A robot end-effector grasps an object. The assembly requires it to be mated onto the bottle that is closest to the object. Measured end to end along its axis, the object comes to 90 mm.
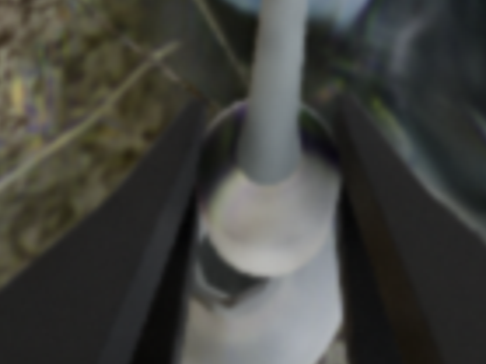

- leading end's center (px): (268, 201)
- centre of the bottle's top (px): (230, 249)
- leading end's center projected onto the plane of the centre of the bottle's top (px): (268, 209)
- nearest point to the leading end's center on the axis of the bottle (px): (225, 245)
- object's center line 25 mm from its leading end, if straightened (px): (266, 181)
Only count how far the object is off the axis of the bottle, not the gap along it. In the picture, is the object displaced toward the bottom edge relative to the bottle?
No
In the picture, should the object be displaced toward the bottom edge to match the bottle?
Yes
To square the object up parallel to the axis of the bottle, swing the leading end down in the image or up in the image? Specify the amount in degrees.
11° up
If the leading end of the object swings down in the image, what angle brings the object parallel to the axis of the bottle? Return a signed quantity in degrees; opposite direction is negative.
-11
